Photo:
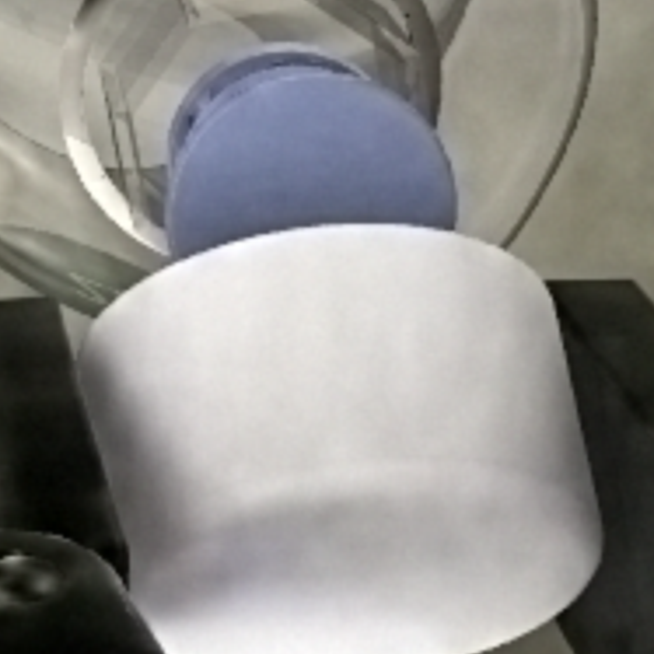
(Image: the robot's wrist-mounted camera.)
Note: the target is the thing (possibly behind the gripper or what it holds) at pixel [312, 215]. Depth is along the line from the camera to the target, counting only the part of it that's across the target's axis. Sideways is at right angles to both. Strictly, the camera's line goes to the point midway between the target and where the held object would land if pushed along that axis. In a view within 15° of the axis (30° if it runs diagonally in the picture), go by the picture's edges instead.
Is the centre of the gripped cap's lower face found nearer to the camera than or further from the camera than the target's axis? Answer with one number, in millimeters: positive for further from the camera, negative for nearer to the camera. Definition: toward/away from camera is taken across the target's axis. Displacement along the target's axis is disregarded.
4.8
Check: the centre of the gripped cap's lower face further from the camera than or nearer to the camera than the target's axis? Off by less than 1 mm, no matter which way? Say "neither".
Further
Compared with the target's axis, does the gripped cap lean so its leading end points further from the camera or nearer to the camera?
Nearer
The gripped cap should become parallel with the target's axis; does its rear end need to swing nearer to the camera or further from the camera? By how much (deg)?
38 deg nearer
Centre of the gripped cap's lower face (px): (311, 347)
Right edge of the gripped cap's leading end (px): (551, 296)
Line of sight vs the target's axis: 20 deg
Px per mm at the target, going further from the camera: 13.4
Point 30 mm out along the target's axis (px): (391, 374)
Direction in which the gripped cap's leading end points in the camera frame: [-0.05, -0.81, 0.58]
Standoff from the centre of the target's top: 10.4 mm
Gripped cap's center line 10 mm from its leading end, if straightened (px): (336, 405)
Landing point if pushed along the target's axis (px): (289, 294)
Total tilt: 40 deg
